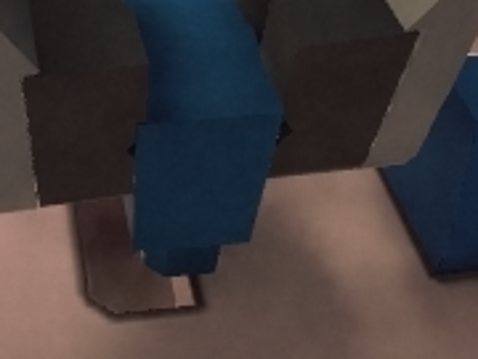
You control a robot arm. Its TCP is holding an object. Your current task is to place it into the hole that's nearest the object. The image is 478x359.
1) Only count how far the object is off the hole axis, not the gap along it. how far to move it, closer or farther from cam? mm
closer, 2.9 mm
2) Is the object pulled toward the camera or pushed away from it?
pushed
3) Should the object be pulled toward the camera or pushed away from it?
pulled
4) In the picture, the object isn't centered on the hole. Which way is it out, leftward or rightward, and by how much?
Rightward, 4.5 mm
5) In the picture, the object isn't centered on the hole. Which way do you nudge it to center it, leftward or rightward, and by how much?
Leftward, 4.5 mm
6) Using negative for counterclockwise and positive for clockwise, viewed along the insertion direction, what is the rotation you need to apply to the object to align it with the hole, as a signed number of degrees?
-2°
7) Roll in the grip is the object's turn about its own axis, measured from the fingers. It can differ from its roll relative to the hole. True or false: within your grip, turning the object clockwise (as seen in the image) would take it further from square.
True
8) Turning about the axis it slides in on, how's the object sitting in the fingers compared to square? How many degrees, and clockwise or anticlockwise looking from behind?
3 degrees clockwise
